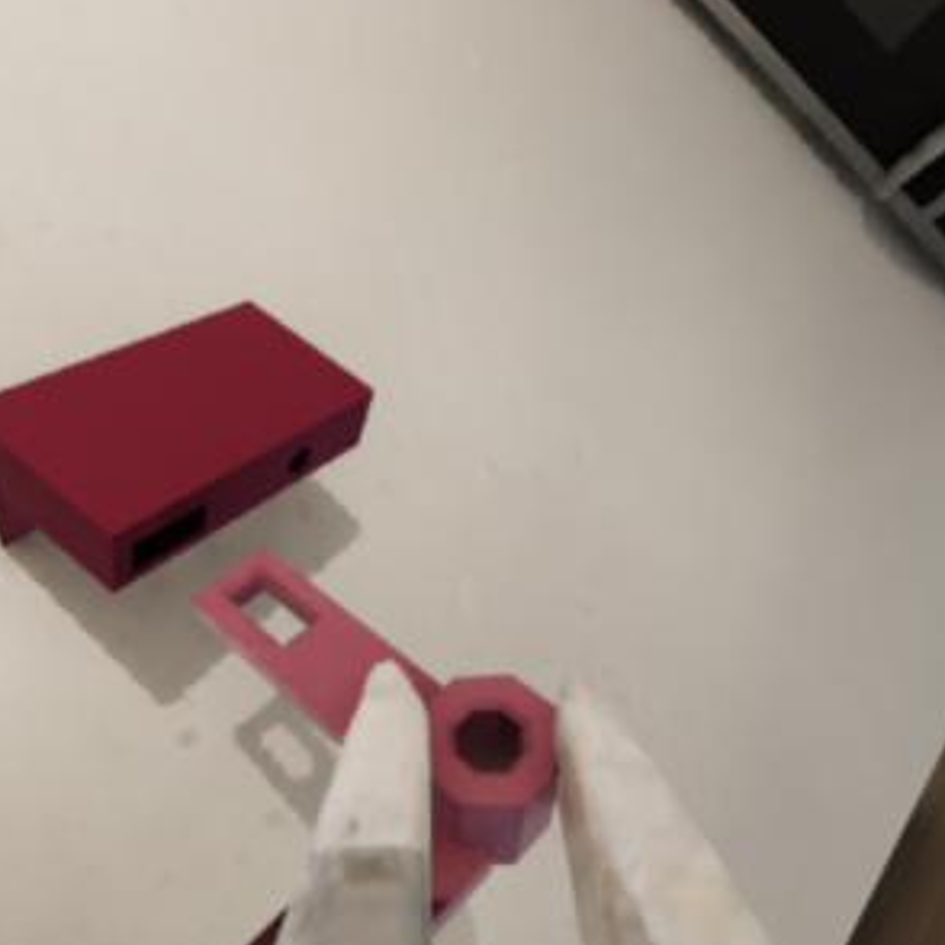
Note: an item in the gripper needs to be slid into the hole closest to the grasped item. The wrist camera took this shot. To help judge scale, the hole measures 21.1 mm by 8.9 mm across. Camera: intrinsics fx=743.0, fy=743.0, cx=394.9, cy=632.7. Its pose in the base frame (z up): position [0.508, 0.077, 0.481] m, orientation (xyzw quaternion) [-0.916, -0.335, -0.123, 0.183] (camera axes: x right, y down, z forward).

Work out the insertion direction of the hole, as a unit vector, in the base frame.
[-0.95, 0.08, -0.30]

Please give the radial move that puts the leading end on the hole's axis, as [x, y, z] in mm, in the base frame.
[0.1, -0.8, -0.7]

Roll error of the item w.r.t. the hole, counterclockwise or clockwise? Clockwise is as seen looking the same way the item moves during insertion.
counterclockwise

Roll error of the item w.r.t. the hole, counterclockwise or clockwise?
counterclockwise

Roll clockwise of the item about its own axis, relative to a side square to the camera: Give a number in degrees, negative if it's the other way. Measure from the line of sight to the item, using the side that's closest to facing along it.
19

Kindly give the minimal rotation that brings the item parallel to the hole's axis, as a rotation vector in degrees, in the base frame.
[0, 14, 5]

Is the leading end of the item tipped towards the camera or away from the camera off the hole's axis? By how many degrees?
away, 15°

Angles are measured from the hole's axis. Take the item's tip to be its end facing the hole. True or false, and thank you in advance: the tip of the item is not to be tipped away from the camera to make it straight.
True

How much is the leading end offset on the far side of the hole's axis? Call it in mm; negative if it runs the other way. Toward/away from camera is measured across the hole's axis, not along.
-0.4

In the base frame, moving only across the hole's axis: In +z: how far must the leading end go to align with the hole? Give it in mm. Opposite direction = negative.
-0.7
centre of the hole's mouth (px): (170, 536)
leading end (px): (232, 582)
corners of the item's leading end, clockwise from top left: (189, 598), (263, 544), (270, 567), (200, 620)
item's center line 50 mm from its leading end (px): (394, 719)
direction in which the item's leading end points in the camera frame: [-0.71, -0.55, 0.45]
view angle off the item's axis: 51°
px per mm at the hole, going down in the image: 4.5
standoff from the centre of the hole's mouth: 18.4 mm
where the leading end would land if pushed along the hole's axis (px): (172, 532)
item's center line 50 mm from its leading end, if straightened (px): (408, 729)
